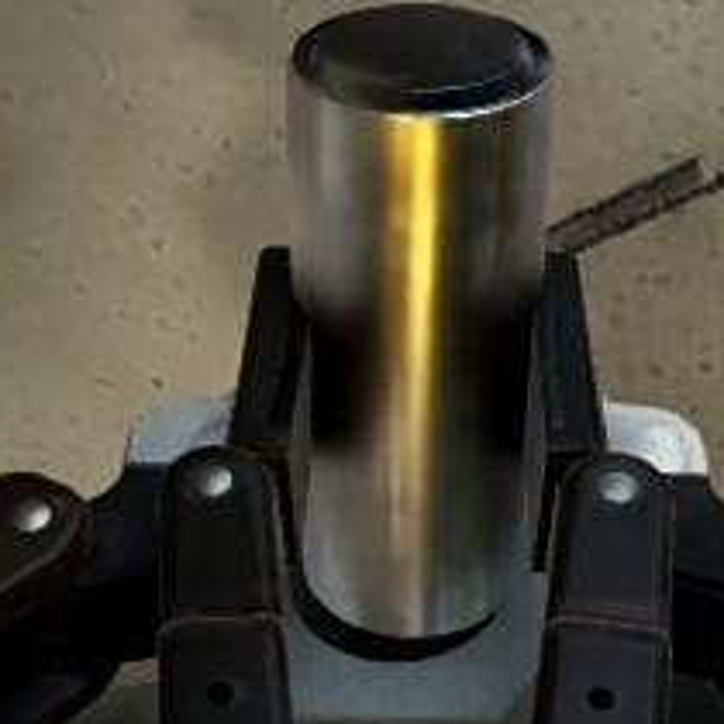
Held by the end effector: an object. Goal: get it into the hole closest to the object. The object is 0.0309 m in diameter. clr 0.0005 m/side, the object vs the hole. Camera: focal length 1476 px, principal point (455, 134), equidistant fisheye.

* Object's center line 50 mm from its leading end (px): (417, 267)
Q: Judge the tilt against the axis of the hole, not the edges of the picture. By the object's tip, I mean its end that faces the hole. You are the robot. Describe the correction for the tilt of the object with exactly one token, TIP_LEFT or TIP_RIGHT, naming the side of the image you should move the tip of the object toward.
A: TIP_RIGHT
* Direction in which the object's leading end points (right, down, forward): [-0.03, 0.88, 0.47]
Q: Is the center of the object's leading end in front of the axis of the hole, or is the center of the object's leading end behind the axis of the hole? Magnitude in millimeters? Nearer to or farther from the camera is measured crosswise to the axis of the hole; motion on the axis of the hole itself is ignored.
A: In front, 0.3 mm
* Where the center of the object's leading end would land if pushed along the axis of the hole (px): (412, 575)
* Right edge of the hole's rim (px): (508, 566)
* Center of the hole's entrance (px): (398, 575)
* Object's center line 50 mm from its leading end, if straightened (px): (392, 291)
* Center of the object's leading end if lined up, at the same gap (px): (397, 558)
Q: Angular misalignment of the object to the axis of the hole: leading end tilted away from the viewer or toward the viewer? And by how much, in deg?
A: Toward, 5°
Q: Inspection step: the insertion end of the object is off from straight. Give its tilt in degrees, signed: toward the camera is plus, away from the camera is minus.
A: 5°
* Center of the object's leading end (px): (411, 559)
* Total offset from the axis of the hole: 2.1 mm
